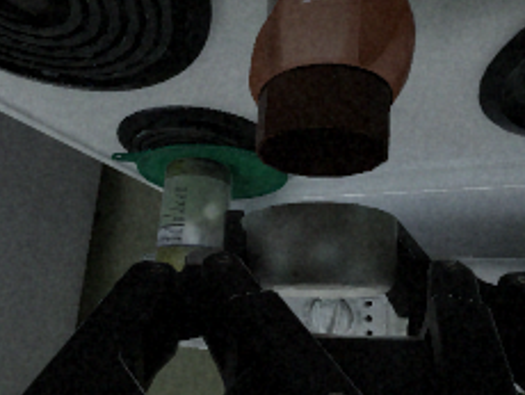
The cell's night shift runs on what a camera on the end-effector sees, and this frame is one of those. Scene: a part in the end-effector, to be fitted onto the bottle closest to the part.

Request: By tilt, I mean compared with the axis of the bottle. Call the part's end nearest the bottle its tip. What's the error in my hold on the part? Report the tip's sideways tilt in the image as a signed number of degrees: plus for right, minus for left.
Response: -3°
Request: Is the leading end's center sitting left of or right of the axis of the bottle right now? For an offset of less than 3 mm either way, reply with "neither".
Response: neither
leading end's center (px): (316, 224)
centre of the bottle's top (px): (320, 155)
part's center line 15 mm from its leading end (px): (315, 265)
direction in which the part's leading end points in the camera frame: [0.05, -0.97, 0.23]
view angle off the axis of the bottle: 67°
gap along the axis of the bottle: 24.8 mm
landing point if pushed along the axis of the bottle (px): (320, 158)
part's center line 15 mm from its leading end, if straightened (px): (313, 265)
